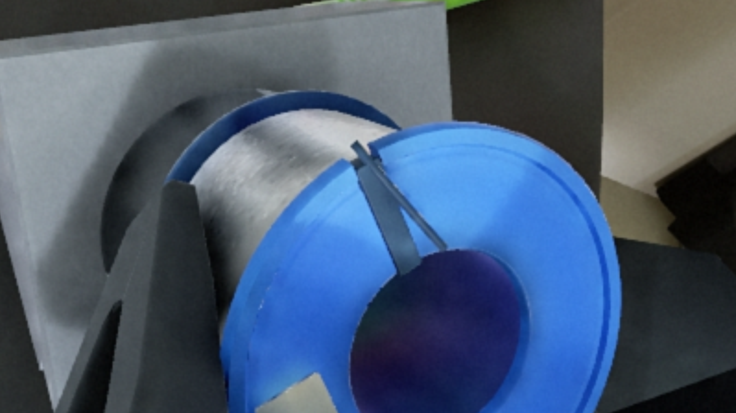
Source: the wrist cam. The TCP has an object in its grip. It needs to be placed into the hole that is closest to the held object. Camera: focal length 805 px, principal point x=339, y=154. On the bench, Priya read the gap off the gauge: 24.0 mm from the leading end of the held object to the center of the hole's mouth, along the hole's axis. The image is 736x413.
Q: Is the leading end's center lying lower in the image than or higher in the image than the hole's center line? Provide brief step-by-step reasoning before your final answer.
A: Leading end at x=300, y=243, hole at x=241, y=225
Gap along the axis ≈ 24.0 mm
Pushed straight in, it lands at x=248, y=207
Its miss has a component of 16.4 px up in the image
Scale that way ≈ 5.4 px/mm
Offset = 16.4 / 5.4 = 3.0 mm
Answer: Higher
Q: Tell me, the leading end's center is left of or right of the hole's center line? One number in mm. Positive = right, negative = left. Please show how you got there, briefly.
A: Leading end at x=300, y=243, hole at x=241, y=225
Gap along the axis ≈ 24.0 mm
Pushed straight in, it lands at x=248, y=207
Its miss has a component of 7.7 px right
Scale that way ≈ 5.36 px/mm
Offset = 7.7 / 5.36 = 1.4 mm
Answer: 1.4
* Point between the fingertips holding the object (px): x=322, y=243
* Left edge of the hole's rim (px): x=100, y=242
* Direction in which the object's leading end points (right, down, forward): [-0.42, -0.18, 0.89]
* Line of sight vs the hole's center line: 24°
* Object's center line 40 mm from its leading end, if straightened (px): x=441, y=341
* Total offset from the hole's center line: 3.4 mm
